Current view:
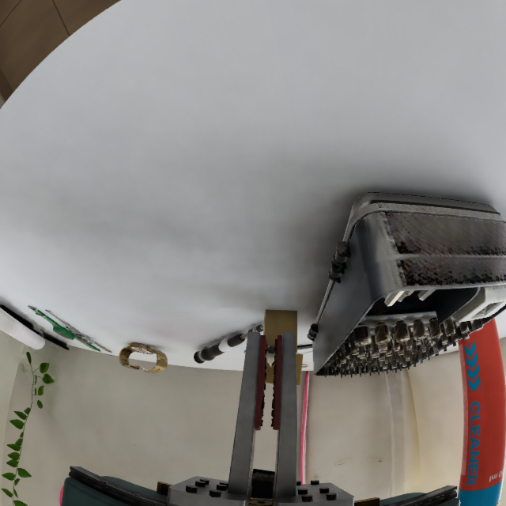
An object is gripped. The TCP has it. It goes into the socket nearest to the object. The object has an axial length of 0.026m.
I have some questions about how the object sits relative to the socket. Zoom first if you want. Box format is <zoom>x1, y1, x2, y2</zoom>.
<zoom>210, 330, 310, 430</zoom>
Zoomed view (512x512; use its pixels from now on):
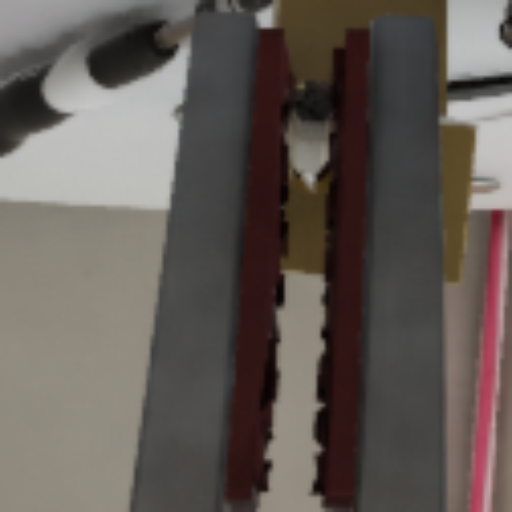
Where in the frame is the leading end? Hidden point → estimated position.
(305, 178)
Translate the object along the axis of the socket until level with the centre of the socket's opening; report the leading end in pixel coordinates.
(306, 168)
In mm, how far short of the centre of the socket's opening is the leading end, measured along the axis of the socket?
Unclear when looking along the axis: probably 2 to 18 mm. A look from the side would settle it.
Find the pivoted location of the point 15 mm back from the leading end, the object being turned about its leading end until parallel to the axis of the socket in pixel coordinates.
(305, 191)
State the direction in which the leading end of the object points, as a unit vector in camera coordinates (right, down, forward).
[0.03, 0.67, 0.74]
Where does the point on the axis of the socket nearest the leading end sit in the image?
(312, 182)
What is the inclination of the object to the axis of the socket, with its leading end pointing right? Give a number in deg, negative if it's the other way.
-2
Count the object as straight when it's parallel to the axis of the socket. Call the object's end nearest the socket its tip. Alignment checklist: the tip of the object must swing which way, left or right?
right
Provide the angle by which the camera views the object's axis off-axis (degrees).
16
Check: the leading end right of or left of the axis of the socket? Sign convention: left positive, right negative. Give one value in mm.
0.7
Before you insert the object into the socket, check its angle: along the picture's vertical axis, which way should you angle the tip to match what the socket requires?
Up
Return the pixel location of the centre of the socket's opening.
(311, 172)
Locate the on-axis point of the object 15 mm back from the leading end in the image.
(309, 136)
